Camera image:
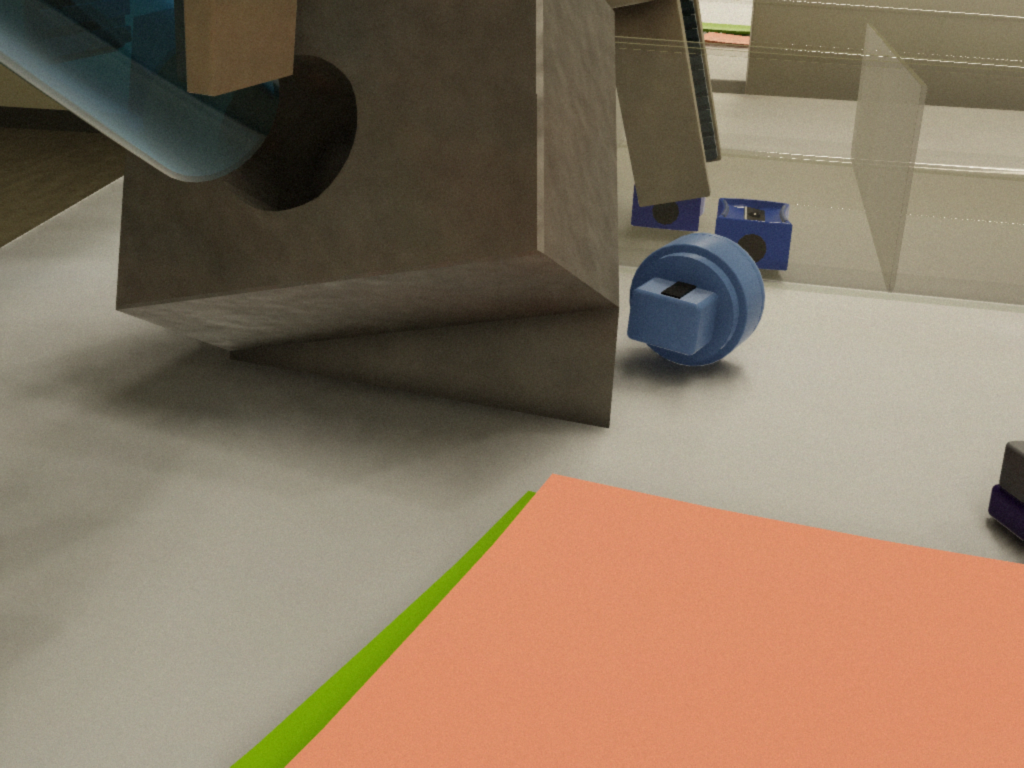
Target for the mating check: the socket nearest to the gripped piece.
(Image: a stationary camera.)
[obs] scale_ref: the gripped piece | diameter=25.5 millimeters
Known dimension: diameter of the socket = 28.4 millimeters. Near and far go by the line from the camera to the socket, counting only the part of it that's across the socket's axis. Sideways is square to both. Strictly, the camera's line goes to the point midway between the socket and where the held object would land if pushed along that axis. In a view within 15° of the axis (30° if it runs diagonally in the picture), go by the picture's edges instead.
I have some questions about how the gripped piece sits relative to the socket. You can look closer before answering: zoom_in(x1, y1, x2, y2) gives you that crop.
zoom_in(0, 0, 530, 530)
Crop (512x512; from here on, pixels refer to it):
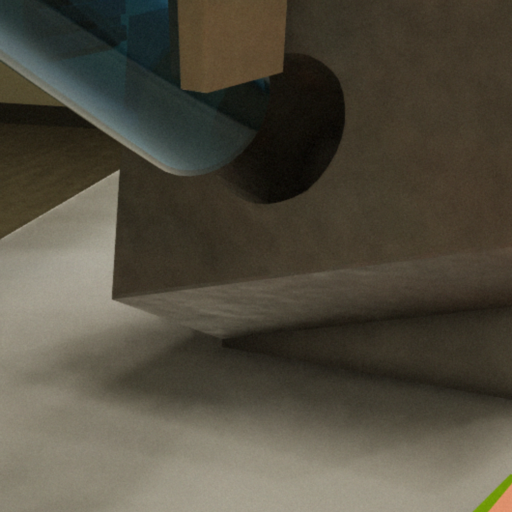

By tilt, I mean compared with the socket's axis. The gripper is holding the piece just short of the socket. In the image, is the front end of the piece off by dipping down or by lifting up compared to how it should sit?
down

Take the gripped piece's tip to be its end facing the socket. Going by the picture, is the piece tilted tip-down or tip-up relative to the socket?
tip-down

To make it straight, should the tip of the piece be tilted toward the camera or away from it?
The tip should be tilted 3.8° toward the camera.

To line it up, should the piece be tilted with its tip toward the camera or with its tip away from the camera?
Tilt it 3.8° with its tip toward the camera.

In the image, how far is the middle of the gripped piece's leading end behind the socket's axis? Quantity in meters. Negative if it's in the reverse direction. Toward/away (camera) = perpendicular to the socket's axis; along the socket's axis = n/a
-0.002

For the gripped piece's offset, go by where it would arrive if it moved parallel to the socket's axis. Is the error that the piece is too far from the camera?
No
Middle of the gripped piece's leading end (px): (200, 101)
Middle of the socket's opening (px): (276, 127)
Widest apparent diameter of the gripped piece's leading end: 155 px
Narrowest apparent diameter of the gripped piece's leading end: 126 px
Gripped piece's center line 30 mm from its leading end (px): (89, 20)
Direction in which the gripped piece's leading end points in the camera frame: [0.32, 0.20, 0.92]

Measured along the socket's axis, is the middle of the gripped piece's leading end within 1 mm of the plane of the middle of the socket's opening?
No
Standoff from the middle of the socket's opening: 0.023 m
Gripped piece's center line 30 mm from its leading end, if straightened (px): (74, 24)
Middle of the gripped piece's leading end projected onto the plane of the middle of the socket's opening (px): (276, 148)
